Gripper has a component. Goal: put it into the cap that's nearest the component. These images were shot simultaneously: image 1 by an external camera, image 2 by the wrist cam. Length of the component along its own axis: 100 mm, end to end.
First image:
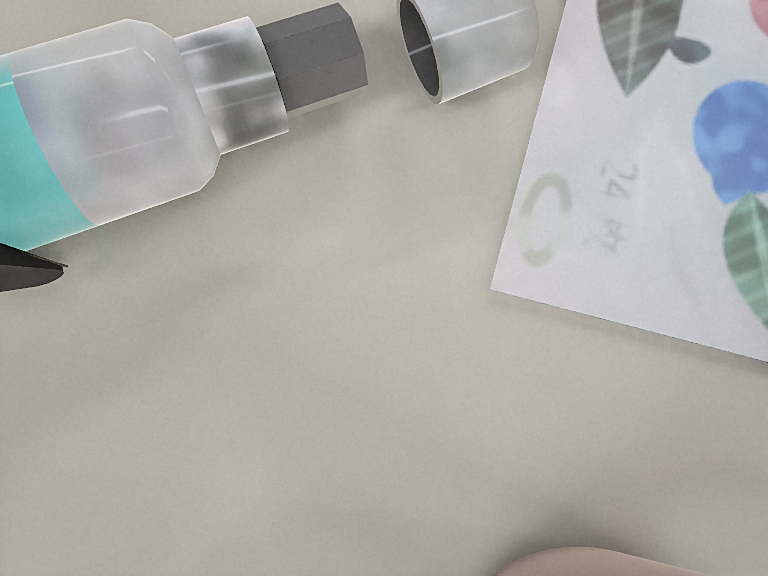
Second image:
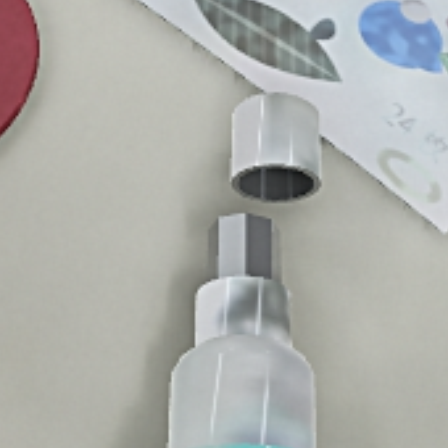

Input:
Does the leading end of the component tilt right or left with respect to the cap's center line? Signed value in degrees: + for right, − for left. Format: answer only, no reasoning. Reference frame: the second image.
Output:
-1

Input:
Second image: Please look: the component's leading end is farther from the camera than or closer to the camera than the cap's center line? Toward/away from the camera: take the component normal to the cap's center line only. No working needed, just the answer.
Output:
Farther

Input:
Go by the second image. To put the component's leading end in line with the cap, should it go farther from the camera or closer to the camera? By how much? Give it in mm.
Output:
Closer, 2.7 mm

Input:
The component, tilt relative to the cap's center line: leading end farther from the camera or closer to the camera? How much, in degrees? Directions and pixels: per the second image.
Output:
Farther, 7°

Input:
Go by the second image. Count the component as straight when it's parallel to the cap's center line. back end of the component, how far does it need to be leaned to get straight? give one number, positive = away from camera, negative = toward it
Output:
+7°
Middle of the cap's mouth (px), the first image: [418, 48]
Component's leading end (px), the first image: [350, 49]
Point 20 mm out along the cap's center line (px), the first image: [334, 82]
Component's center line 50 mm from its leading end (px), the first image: [132, 119]
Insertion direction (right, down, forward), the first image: [0.92, -0.39, 0.06]
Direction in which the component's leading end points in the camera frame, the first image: [0.91, -0.37, 0.17]
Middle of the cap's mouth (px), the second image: [276, 184]
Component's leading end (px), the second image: [244, 231]
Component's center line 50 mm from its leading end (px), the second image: [242, 406]
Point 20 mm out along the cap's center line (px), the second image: [275, 251]
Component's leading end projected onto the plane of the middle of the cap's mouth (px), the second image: [244, 187]
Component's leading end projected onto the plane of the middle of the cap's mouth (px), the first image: [403, 28]
